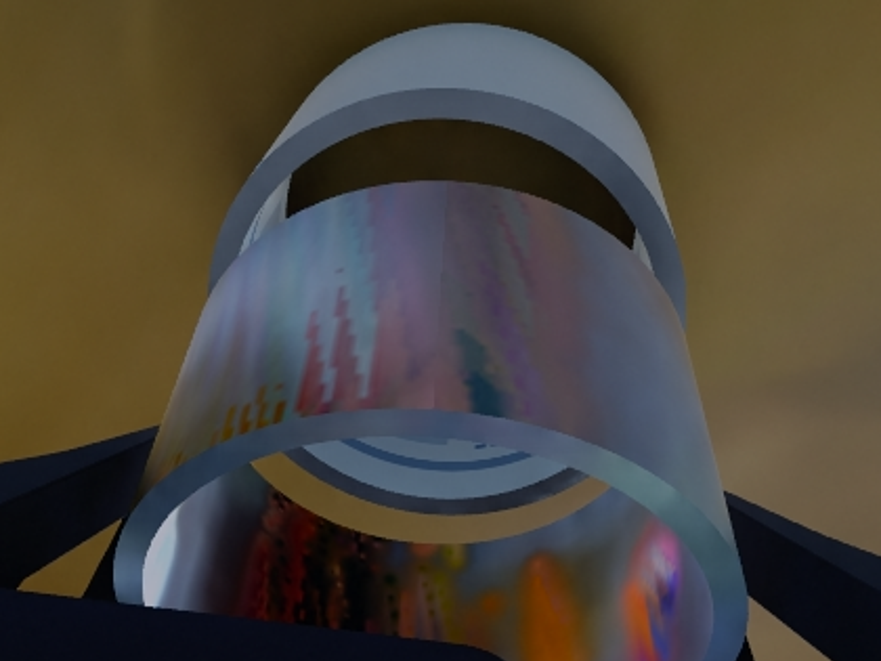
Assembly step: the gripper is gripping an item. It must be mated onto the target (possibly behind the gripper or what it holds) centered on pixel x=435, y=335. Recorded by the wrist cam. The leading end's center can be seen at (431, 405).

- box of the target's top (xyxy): [209, 89, 687, 515]
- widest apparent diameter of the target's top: 478 px
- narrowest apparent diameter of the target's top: 425 px
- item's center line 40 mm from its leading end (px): (419, 593)
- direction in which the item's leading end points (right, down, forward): [0.12, -0.72, 0.68]
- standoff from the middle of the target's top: 13.4 mm
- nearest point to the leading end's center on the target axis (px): (428, 374)
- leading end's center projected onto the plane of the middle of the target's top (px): (438, 365)
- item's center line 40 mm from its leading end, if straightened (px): (403, 564)
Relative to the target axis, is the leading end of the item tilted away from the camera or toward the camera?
toward
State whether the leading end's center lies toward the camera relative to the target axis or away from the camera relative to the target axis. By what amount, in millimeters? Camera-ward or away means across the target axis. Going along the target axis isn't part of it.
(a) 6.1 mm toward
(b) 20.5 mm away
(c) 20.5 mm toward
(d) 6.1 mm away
d
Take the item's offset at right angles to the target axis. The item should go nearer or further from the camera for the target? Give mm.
Nearer, 6.1 mm.
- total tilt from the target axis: 9 degrees
